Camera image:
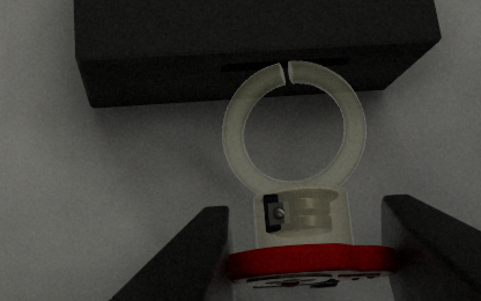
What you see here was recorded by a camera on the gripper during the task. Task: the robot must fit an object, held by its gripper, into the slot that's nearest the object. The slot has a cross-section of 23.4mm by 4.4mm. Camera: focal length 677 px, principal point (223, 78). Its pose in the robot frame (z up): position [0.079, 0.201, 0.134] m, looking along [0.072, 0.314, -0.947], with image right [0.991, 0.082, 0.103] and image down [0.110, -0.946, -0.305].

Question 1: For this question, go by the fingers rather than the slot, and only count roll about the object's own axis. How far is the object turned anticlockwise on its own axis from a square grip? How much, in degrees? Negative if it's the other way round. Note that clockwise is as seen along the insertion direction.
14

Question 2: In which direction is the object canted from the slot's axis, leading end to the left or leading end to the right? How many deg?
Right, 1 degree

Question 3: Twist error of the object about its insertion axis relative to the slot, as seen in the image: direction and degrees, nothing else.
counterclockwise 23°

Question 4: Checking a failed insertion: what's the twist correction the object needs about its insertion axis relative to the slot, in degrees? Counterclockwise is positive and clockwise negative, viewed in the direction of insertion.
-23°

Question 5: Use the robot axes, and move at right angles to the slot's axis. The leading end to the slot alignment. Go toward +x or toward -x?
+x

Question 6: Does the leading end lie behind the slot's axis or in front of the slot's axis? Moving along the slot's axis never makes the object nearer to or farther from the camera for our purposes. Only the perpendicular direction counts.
In front

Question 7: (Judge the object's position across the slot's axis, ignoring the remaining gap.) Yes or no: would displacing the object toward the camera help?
No

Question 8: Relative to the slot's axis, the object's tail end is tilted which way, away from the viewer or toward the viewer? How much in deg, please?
Toward, 4 degrees

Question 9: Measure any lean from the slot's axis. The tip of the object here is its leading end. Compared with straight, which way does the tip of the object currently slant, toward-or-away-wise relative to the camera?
Away from the camera

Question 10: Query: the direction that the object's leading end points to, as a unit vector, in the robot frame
[-0.14, 0.99, -0.06]

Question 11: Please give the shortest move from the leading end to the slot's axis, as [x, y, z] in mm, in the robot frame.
[2.3, 0.4, -9.5]

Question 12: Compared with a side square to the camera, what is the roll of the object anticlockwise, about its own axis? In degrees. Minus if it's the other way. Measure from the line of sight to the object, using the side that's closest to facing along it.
10

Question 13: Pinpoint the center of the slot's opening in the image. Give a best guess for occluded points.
(286, 64)

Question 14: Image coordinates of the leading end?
(285, 64)

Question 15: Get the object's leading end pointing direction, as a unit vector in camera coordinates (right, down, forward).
[-0.07, -0.93, 0.36]

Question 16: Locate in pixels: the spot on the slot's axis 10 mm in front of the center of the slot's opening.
(293, 118)

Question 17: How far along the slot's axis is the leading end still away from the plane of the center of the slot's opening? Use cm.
0.31 cm

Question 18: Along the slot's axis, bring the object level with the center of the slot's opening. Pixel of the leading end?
(283, 46)

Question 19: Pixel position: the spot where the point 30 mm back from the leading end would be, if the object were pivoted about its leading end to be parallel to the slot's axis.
(309, 251)
